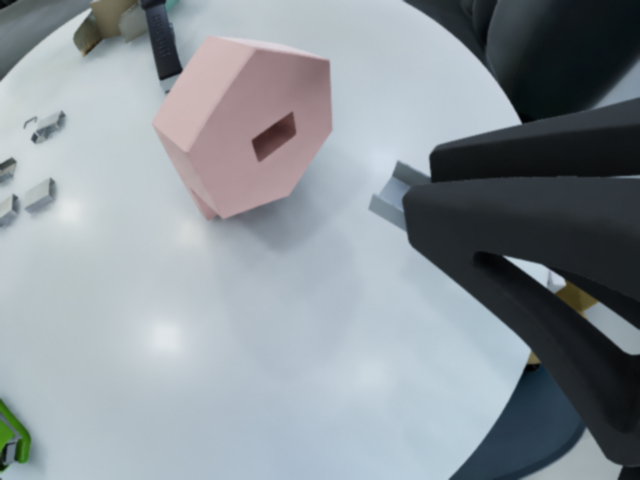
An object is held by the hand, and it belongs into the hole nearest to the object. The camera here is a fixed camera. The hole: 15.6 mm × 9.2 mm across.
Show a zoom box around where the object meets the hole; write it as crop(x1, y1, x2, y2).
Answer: crop(180, 20, 430, 270)
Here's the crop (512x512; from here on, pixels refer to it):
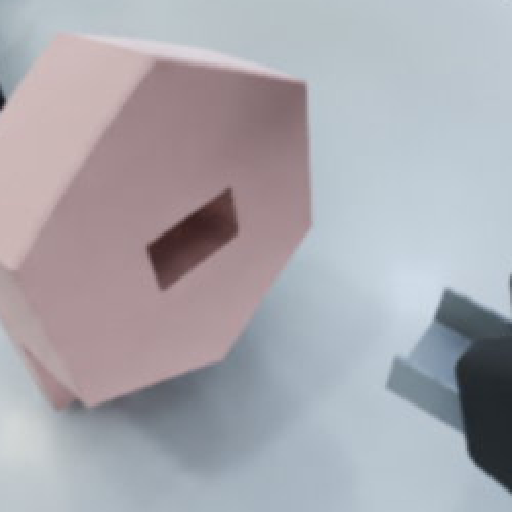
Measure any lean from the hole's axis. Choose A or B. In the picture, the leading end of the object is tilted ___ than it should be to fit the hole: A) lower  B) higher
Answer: A
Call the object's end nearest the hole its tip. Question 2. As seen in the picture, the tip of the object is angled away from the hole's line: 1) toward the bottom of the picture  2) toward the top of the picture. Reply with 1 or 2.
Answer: 1
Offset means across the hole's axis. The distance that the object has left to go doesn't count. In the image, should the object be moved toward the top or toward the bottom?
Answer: Bottom
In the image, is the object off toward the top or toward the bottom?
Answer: Top
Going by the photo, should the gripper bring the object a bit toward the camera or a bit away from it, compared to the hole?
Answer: A bit away from the camera, 4 mm.
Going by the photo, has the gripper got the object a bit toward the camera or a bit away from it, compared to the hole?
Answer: A bit toward the camera, 4 mm.
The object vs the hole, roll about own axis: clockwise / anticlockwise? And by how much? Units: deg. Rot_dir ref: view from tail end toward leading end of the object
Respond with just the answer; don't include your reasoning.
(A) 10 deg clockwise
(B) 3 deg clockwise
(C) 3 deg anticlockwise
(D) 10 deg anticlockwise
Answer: B
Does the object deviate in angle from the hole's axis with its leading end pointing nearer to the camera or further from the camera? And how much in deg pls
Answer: nearer, 9 deg
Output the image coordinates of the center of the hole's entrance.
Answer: (195, 239)
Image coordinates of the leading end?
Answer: (416, 336)
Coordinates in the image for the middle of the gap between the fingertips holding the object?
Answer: (495, 355)
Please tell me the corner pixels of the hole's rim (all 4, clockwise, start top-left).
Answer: (145, 246), (231, 186), (238, 234), (160, 293)
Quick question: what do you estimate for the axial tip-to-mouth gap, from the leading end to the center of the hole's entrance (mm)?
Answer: 36 mm
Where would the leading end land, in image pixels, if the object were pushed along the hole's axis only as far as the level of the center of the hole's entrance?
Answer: (192, 205)
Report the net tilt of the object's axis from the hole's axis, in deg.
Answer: 9 deg
